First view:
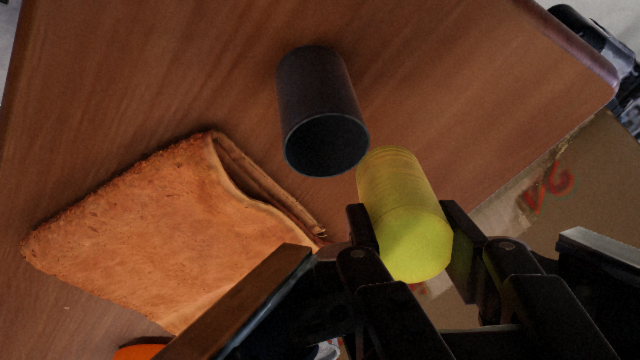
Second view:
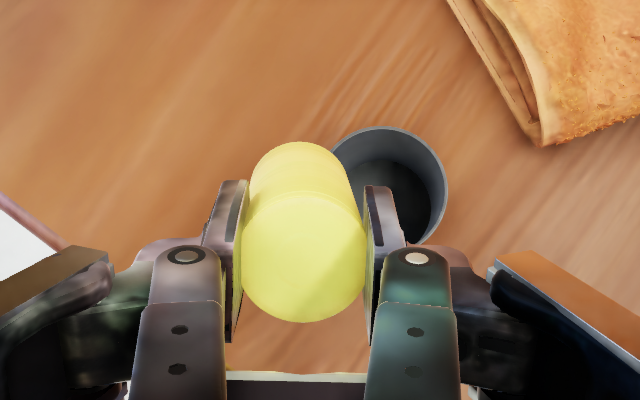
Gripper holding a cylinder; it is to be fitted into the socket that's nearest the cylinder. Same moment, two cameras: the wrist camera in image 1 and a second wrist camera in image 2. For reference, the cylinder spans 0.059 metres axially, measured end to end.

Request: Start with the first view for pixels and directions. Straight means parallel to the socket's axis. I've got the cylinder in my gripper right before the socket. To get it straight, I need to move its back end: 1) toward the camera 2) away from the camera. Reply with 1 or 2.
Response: 2
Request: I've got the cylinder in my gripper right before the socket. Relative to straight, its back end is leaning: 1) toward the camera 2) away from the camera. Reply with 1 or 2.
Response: 1
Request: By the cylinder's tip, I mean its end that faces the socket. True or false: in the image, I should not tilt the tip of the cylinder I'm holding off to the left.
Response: False
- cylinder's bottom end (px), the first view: [388, 175]
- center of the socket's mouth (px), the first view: [326, 148]
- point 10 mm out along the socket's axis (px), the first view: [330, 162]
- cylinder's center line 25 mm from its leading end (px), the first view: [396, 200]
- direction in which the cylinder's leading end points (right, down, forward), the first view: [0.00, -0.43, 0.90]
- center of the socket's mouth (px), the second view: [381, 190]
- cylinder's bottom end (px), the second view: [299, 190]
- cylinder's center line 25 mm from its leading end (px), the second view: [300, 215]
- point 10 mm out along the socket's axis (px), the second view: [381, 186]
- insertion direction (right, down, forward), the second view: [0.09, 0.11, 0.99]
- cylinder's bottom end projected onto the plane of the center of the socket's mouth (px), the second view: [308, 199]
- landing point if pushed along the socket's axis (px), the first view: [375, 137]
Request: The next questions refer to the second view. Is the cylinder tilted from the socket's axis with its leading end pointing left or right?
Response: left
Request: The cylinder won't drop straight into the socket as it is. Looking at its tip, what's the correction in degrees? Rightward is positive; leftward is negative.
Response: +7°
